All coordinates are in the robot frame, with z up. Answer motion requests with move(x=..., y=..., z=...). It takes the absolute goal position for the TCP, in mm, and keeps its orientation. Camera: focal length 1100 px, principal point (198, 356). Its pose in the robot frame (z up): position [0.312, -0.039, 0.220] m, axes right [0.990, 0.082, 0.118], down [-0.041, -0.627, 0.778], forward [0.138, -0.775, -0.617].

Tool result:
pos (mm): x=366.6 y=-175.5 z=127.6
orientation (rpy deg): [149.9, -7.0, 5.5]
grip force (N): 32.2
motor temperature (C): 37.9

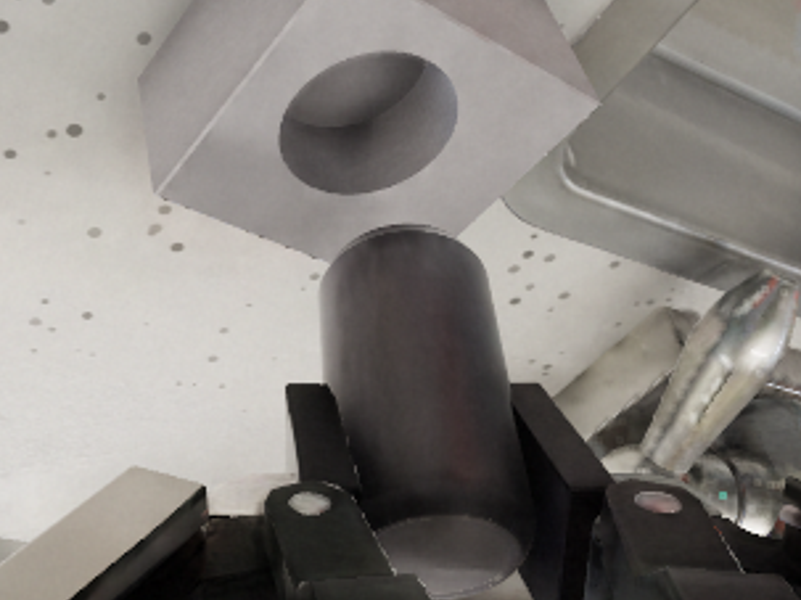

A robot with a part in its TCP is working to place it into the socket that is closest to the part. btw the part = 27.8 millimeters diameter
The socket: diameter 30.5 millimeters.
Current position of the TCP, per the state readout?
x=366.6 y=-175.5 z=127.6

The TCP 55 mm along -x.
move(x=311.6, y=-175.5, z=127.6)

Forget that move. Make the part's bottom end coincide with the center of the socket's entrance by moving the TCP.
move(x=362.7, y=-161.0, z=106.8)
